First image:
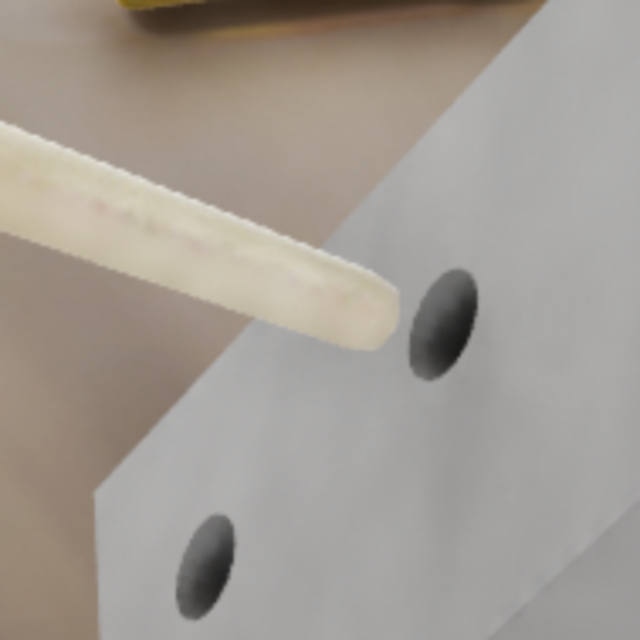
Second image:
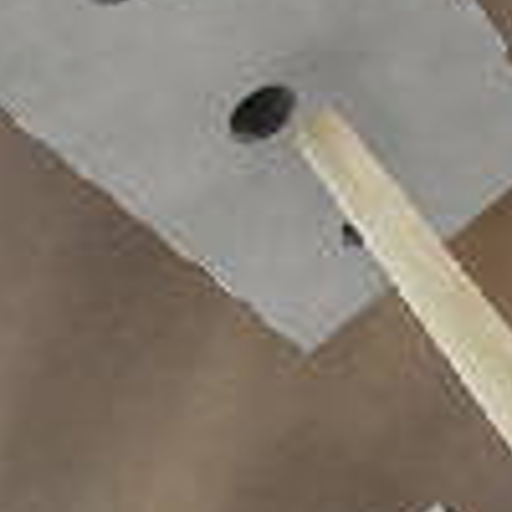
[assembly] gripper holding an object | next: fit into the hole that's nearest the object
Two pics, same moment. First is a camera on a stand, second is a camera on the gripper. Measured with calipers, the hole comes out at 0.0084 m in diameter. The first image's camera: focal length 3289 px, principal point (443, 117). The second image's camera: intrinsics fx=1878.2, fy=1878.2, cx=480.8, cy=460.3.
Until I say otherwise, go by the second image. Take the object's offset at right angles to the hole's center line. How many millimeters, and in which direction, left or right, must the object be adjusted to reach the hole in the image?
4 mm, left
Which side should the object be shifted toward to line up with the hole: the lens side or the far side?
the far side
